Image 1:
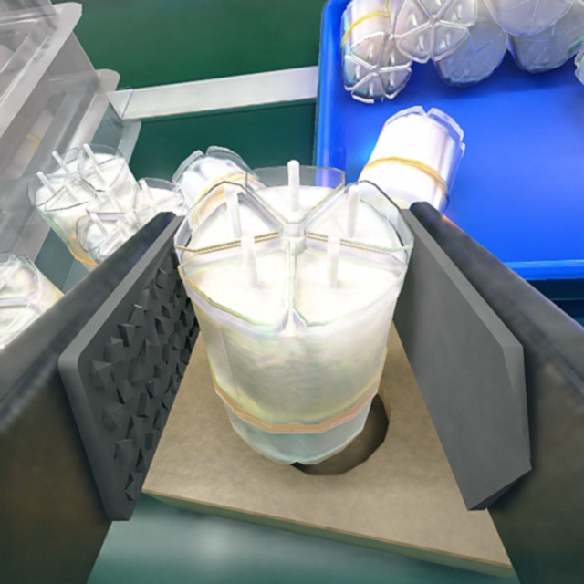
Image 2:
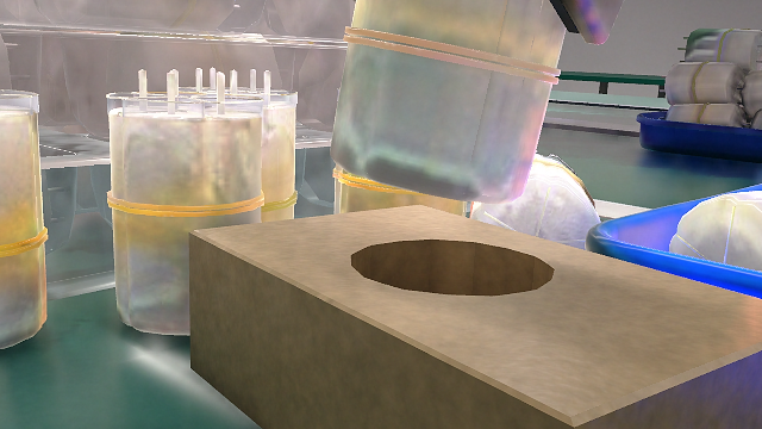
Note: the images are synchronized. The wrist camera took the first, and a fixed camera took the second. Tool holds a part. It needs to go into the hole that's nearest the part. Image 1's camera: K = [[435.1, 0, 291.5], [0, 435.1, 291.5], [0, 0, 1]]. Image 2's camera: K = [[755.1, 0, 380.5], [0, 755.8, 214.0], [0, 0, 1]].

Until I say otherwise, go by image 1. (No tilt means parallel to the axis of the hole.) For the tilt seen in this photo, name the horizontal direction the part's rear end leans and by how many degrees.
Right, 8°

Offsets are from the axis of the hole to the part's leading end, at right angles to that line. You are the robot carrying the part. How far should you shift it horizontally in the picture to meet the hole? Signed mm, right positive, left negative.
+6.1 mm

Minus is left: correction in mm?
6.1 mm

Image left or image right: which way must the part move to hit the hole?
Image right

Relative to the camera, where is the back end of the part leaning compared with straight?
Away from the camera

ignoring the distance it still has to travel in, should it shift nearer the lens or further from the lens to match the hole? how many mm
further from the lens, 1.0 mm
